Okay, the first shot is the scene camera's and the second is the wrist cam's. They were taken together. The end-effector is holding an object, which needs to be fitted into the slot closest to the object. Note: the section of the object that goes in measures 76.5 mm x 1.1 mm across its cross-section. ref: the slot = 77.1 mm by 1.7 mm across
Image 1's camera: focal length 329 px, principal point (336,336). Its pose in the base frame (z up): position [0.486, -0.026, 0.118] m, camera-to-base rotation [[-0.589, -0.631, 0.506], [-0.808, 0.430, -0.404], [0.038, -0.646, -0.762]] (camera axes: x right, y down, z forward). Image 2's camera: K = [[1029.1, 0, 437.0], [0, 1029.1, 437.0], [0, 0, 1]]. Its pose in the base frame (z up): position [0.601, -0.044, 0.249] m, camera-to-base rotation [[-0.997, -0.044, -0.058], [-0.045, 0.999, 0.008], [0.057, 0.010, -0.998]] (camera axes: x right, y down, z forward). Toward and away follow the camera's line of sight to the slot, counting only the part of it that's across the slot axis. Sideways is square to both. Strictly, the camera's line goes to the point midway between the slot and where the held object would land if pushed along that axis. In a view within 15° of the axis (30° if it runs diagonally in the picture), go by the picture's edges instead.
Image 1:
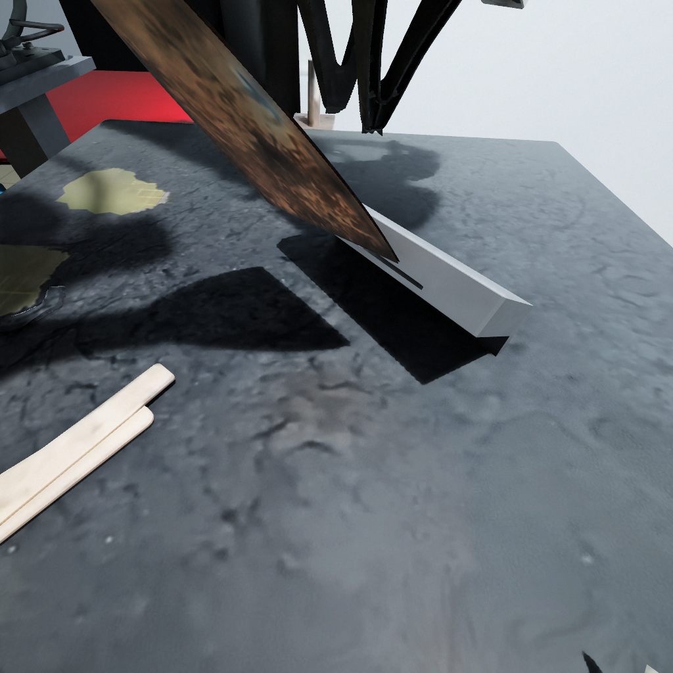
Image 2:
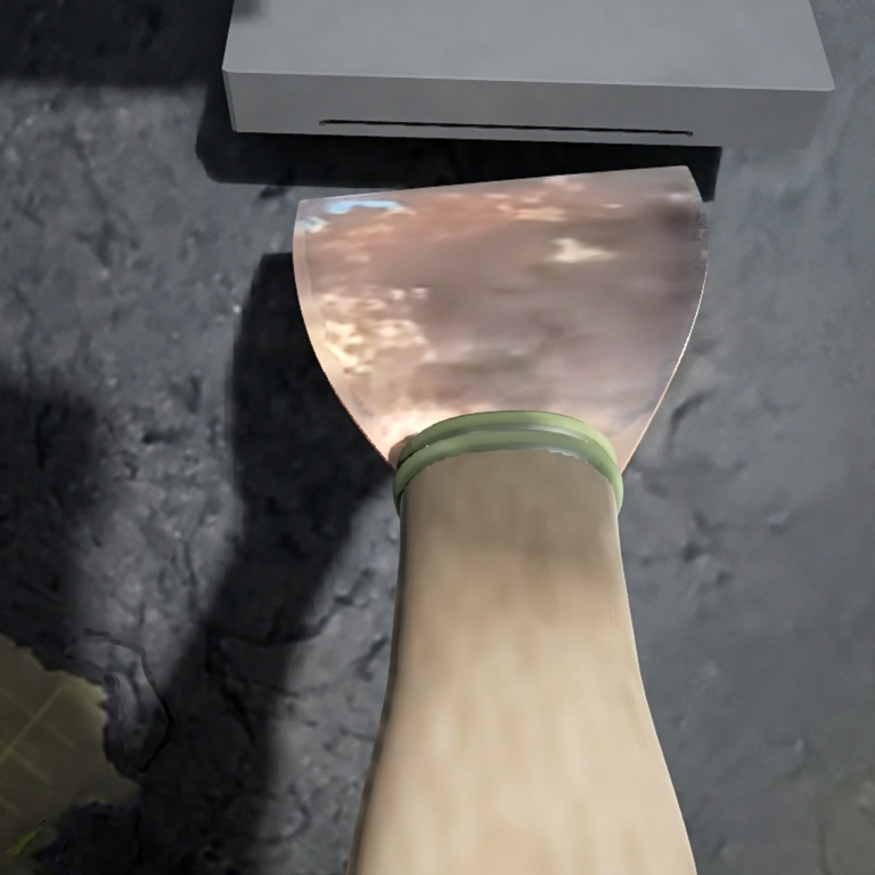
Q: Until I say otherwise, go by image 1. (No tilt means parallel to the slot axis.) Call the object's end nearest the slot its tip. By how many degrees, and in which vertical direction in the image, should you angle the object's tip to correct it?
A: 21.7° up

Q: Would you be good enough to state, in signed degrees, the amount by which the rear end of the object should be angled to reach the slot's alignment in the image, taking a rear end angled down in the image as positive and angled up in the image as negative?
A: +21.7°

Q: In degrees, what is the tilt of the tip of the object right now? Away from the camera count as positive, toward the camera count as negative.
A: +2.3°

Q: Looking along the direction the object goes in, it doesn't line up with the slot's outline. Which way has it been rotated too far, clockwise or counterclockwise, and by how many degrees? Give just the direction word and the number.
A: counterclockwise 8.2

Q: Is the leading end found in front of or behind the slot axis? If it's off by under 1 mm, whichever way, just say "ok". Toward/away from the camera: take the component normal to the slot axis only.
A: Behind

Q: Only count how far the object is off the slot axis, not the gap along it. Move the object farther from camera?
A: No
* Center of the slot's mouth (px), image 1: (355,240)
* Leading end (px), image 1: (324,229)
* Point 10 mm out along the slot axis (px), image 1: (339,235)
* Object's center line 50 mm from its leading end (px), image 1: (231,121)
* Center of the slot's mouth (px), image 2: (506,128)
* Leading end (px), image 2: (491,183)
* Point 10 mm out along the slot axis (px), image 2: (508,162)
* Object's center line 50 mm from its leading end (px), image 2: (494,305)
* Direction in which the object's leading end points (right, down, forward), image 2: [0.03, -0.59, 0.81]
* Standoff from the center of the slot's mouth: 16 mm
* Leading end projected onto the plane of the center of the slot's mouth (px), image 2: (489,128)
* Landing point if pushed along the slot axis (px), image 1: (349,237)
